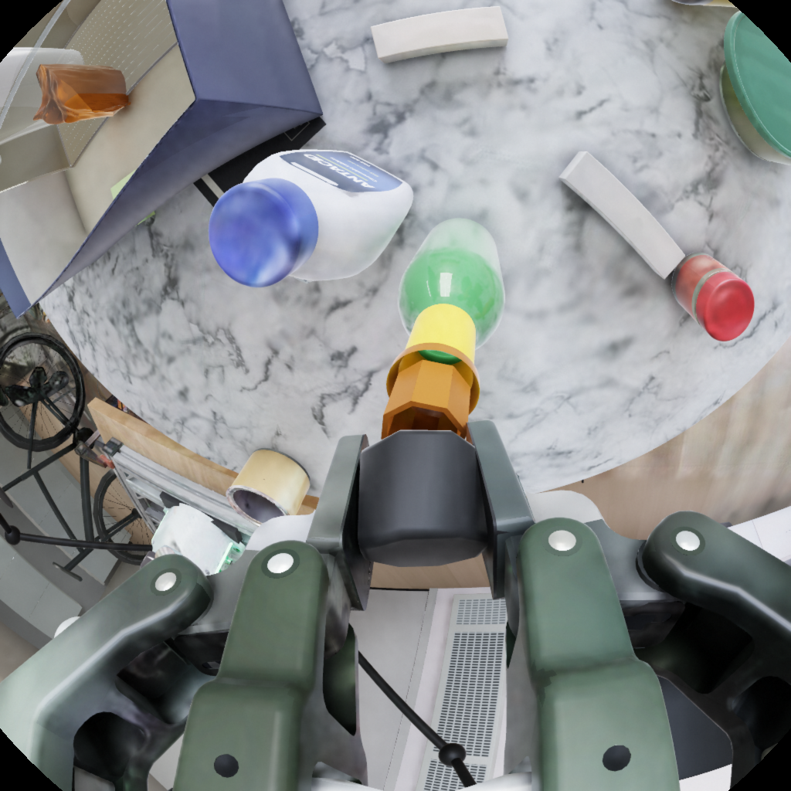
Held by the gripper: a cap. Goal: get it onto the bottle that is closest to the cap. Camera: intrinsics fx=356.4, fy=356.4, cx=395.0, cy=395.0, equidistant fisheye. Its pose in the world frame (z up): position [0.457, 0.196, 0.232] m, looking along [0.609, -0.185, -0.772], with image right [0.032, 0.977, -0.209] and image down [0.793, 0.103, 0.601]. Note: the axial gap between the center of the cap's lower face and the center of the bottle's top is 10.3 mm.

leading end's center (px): (419,458)
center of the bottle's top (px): (422,436)
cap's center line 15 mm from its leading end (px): (423,523)
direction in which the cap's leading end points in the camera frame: [-0.02, -0.77, 0.64]
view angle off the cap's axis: 61 degrees
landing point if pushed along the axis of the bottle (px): (426,427)

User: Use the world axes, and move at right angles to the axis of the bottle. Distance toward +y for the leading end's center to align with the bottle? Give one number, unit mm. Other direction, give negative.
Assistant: -0.9

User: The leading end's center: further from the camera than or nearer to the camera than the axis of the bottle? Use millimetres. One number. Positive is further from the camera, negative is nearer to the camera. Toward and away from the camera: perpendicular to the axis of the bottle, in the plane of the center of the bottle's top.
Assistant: -3.1

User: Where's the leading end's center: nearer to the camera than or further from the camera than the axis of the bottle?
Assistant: nearer

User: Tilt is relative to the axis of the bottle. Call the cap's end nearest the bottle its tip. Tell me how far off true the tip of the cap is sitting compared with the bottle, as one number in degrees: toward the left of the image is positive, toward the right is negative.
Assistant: 14°

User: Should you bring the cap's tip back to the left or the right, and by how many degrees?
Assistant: The right, 14°

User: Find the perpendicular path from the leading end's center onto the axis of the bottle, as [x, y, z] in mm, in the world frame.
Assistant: [3.0, -0.9, 0.0]

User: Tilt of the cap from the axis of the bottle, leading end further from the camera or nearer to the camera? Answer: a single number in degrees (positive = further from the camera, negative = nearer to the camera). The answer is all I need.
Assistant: -11

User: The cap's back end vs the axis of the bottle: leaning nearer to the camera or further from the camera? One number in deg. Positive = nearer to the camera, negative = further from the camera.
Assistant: -11

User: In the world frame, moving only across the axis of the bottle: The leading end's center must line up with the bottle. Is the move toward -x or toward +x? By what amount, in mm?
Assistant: 3.0 mm +x

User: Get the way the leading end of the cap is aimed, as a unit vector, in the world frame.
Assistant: [-0.22, -0.21, -0.95]
